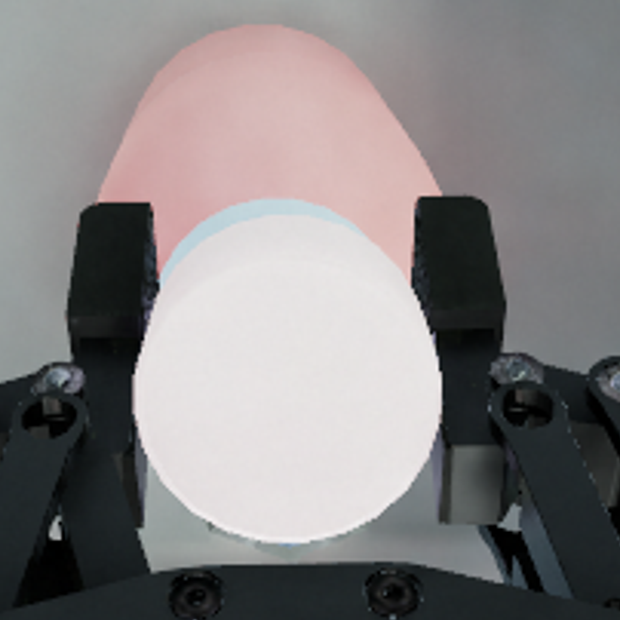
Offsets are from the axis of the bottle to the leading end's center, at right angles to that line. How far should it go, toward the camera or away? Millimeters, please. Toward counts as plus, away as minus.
-12.9 mm
